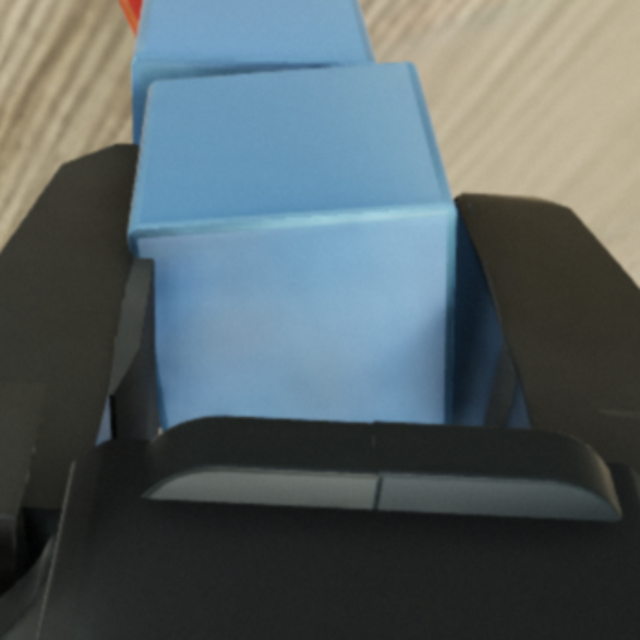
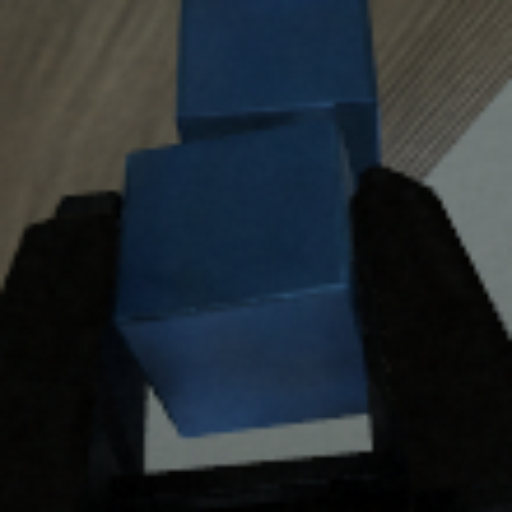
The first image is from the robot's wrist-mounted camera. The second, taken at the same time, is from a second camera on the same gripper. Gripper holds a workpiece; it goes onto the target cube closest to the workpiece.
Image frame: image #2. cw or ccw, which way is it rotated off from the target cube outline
ccw

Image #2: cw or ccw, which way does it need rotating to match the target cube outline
cw

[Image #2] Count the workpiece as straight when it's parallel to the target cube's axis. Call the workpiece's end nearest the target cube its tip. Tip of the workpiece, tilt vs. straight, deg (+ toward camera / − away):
-4°

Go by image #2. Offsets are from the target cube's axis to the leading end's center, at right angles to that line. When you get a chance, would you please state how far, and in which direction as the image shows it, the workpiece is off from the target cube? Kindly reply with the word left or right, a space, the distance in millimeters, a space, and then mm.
left 4.5 mm

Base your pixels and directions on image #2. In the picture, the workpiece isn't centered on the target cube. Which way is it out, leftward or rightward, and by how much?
Leftward, 4.5 mm

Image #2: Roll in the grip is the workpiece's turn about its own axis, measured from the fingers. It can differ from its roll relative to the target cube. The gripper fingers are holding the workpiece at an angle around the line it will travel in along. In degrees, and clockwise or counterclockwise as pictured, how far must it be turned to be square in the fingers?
7 degrees, clockwise

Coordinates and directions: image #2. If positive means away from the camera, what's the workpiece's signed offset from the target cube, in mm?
+1.3 mm

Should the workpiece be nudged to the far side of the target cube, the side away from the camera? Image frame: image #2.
No
